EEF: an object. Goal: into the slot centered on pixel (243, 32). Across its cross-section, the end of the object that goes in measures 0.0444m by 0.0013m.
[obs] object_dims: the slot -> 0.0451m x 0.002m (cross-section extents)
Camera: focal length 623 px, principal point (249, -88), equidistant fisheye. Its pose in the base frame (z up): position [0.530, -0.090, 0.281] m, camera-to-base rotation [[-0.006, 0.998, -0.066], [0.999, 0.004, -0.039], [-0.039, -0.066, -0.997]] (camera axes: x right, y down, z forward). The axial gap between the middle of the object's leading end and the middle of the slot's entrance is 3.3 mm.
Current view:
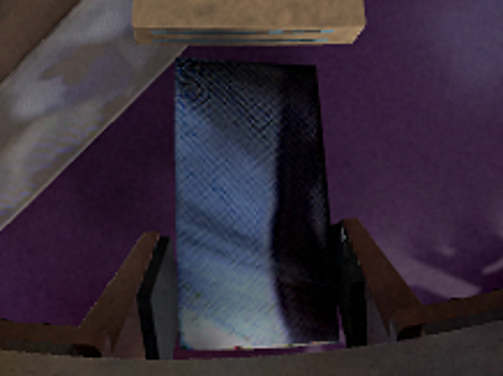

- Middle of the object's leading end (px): (246, 60)
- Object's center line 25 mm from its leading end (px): (250, 134)
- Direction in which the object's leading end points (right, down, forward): [-0.05, -0.71, 0.70]
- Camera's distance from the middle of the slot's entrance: 17.9 cm
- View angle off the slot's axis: 71°
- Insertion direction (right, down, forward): [-0.04, -0.86, 0.51]
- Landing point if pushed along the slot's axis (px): (245, 50)
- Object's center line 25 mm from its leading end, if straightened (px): (249, 139)

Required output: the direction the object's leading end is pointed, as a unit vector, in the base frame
[-0.76, -0.08, -0.65]

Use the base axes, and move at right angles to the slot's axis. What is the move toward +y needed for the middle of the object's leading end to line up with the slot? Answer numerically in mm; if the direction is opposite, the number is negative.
0.0

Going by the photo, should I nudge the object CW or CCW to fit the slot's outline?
Nudge it 4° CCW.

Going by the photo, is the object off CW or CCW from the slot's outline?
It's off 4° CW.

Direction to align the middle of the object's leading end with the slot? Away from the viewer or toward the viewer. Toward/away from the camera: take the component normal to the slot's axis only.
Toward

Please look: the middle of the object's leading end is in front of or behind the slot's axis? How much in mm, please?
Behind, 17.0 mm

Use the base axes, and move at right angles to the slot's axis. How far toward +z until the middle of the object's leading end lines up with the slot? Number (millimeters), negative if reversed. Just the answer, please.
+15.2

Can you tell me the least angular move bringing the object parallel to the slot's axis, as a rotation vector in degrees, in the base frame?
[0, 14, -1]

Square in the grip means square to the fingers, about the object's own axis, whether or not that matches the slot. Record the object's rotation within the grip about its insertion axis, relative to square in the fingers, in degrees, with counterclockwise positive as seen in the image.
-11°

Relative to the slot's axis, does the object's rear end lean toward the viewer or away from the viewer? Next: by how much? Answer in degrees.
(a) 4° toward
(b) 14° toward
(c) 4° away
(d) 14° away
b

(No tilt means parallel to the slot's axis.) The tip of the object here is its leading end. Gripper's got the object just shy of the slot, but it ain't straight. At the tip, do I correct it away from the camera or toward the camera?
Toward
